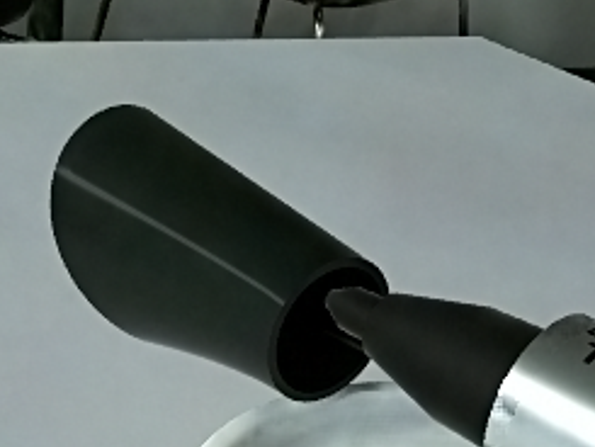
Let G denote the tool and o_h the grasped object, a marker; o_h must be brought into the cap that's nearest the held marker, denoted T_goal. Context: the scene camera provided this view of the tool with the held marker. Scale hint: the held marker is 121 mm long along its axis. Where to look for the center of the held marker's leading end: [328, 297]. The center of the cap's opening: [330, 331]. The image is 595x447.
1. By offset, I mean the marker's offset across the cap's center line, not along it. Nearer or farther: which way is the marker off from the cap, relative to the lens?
Nearer

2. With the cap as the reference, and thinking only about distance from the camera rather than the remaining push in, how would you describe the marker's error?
Closer to the camera than the target

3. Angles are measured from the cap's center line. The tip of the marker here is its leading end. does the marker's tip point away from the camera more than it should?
no

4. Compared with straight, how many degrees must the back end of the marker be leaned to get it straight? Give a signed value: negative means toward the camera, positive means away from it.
-4°

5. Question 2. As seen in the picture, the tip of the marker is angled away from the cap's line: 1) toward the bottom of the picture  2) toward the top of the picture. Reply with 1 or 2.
1

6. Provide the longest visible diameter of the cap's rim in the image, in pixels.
138 px

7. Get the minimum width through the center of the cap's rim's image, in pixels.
90 px

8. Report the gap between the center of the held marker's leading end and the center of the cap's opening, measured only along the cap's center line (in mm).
7.0 mm

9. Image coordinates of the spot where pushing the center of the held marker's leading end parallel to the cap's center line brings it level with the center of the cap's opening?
[279, 265]

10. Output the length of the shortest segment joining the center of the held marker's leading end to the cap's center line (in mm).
11.3 mm
